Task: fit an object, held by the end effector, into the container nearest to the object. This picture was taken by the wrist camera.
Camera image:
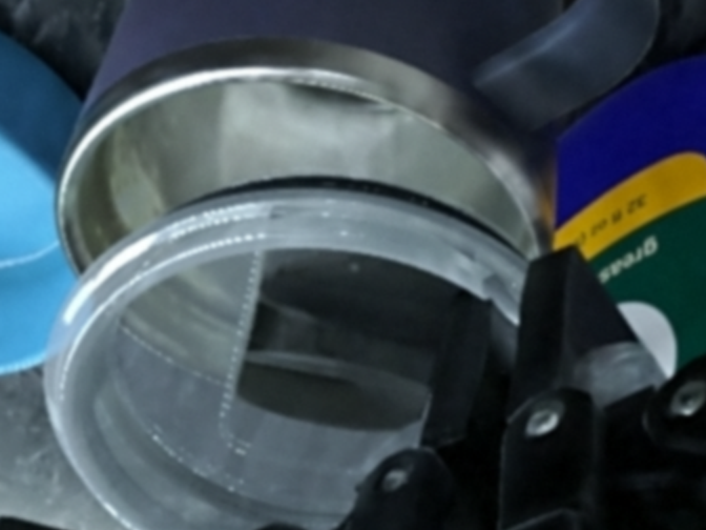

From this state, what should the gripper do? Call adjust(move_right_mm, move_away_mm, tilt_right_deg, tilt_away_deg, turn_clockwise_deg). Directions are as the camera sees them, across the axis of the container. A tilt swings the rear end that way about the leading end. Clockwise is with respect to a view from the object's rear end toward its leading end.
adjust(-8.4, 3.5, -2, 9, 0)
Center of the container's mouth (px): (304, 262)
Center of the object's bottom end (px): (335, 356)
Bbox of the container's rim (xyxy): [72, 85, 533, 399]
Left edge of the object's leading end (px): (100, 317)
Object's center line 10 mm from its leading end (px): (330, 398)
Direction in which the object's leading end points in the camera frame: [0.00, -0.65, 0.76]
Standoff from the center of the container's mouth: 22.2 mm
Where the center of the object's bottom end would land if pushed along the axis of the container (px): (353, 259)
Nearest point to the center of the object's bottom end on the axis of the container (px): (283, 359)
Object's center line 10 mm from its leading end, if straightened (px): (327, 404)
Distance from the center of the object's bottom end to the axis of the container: 9.1 mm
